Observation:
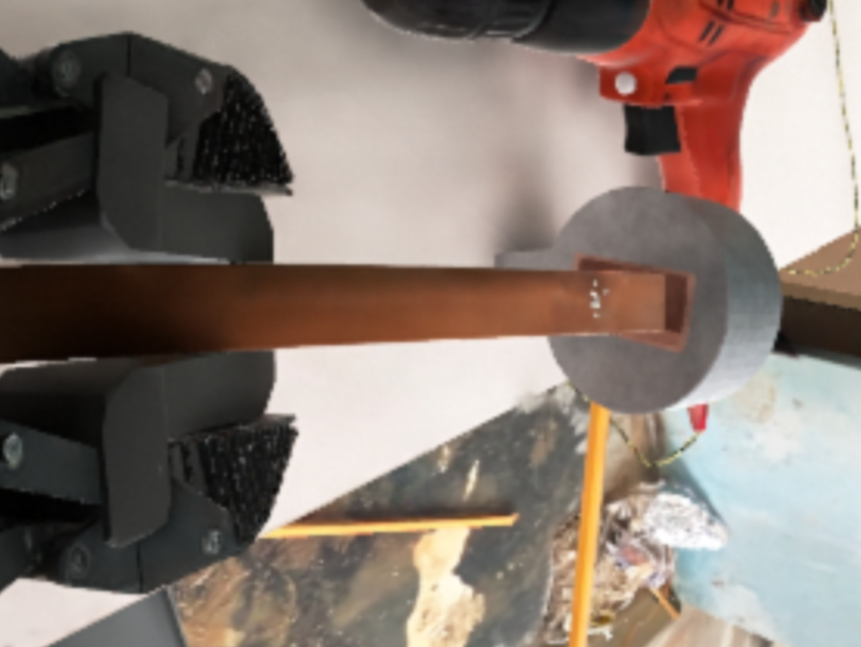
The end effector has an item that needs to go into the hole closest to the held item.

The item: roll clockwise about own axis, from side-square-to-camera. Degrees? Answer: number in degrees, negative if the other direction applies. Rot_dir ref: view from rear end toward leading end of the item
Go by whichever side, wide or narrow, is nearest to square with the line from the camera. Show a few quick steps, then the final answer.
Across its leading end, its midline runs from [616, 328] to [617, 273]
Square to the camera, that would run from [617, 328] to [617, 273]
So it's rolled about 2° clockwise
Answer: 2
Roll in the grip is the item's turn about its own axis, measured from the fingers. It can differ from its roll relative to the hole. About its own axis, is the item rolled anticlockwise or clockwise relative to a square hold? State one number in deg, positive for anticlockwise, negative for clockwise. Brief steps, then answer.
Across its leading end, its midline runs from [616, 328] to [617, 273]
Square in the fingers, that would run from [617, 328] to [616, 273]
So it's rolled about 2° clockwise
Answer: -2
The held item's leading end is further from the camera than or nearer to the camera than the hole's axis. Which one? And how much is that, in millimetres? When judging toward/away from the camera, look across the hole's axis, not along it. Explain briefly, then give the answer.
Leading end at [617, 300], hole at [627, 300]
Gap along the axis ≈ 6.4 mm
Pushed straight in, it lands at [628, 300]
Its miss has a component of 0.1 px nearer to the camera
Scale that way ≈ 2.41 px/mm
Offset = 0.1 / 2.41 = 0.0 mm
Answer: 0.0 mm
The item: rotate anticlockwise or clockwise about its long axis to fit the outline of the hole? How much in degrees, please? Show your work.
Across its leading end, its midline runs from [616, 328] to [617, 273]
Matched to the hole, that would run from [613, 328] to [620, 273]
So it's rolled about 8° anticlockwise
Answer: Clockwise, 8°
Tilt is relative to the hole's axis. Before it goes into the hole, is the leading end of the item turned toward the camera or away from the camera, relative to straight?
toward
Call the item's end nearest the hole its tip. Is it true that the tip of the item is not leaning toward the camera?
No
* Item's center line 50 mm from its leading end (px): [506, 301]
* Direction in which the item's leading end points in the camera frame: [0.73, -0.06, 0.68]
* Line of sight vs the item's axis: 40°
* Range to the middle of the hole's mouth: 28.7 cm
